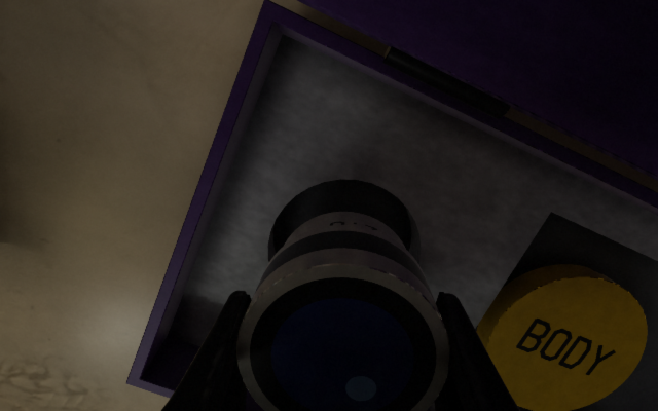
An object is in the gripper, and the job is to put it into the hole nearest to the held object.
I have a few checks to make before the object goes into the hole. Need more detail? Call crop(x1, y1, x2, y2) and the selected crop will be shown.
crop(180, 80, 470, 370)
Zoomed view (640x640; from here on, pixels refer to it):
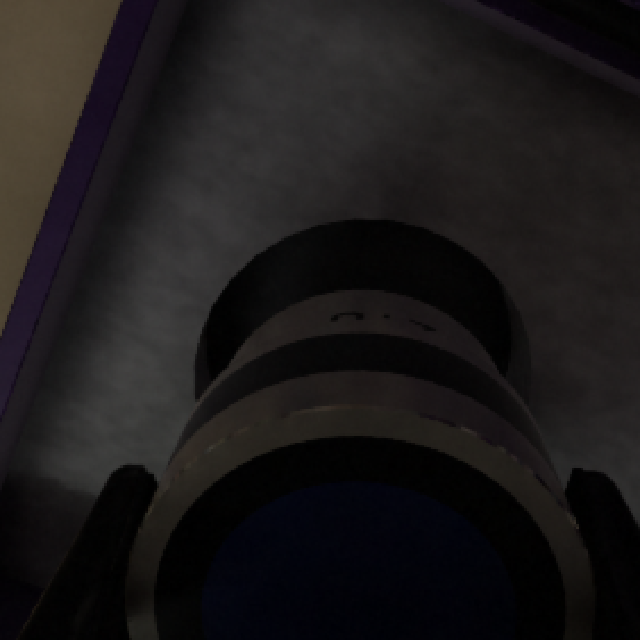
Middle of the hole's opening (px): (363, 383)
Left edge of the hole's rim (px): (195, 404)
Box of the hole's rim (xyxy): [195, 220, 531, 529]
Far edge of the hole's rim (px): (381, 529)
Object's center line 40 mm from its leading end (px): (358, 584)
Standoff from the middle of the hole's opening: 5.1 mm
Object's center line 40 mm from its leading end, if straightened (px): (379, 582)
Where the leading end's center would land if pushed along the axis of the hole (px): (360, 414)
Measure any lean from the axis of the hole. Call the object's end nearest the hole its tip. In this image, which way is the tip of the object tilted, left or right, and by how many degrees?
Right, 3.8 degrees
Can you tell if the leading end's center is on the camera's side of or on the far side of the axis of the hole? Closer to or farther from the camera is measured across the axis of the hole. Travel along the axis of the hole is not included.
Far side
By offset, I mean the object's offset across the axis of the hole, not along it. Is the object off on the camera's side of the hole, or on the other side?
the other side
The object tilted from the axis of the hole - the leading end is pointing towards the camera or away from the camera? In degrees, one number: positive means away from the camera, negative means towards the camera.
-0.1
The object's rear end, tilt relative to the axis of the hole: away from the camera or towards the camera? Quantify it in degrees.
Away, 0.1°
